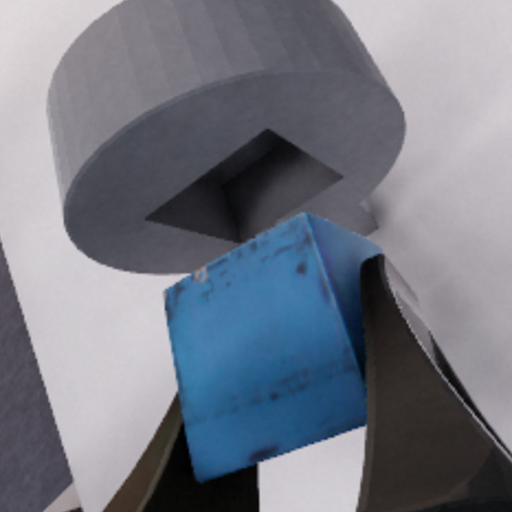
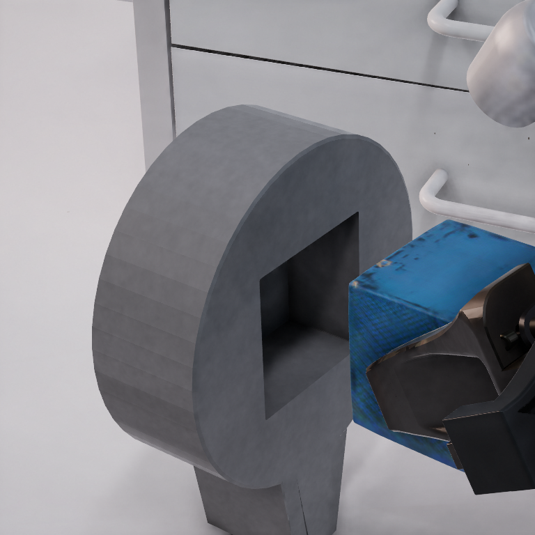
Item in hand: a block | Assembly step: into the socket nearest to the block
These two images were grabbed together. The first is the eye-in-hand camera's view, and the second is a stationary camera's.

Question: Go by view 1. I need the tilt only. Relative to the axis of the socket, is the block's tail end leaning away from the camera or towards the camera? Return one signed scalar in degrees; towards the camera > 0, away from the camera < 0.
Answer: -0.4
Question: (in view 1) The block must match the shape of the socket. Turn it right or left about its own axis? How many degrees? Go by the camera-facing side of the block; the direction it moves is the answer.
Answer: 0.1° left
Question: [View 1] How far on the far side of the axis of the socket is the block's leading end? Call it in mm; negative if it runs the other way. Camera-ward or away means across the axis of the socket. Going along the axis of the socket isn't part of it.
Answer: -8.1
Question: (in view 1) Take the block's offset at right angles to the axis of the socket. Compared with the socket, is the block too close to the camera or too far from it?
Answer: Too close
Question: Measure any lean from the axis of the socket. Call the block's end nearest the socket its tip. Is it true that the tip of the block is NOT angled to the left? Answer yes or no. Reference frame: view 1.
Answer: yes
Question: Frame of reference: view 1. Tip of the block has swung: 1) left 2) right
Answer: 2
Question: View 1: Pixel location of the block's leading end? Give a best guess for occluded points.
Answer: (279, 264)
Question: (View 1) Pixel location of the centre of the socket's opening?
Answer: (252, 196)
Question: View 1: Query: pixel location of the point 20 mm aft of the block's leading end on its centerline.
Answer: (298, 327)
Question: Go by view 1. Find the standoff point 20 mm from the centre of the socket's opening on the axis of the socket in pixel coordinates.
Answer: (270, 245)
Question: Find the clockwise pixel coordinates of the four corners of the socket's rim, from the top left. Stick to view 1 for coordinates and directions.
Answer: (142, 219), (267, 127), (344, 177), (241, 244)
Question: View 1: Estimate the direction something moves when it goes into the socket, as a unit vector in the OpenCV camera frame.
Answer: [-0.36, -0.82, 0.44]
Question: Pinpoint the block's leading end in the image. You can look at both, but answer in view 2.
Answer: (399, 319)
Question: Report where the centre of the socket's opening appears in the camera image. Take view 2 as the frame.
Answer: (312, 314)
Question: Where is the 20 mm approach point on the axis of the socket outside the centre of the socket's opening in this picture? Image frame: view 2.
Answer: (364, 334)
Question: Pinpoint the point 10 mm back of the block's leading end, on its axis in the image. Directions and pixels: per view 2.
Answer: (425, 329)
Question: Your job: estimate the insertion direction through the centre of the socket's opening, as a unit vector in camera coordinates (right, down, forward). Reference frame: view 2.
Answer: [-0.79, -0.28, 0.54]
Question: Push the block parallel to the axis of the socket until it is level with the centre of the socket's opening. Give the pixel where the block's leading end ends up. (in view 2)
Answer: (319, 290)
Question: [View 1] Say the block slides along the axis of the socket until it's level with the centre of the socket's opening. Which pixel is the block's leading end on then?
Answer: (249, 185)
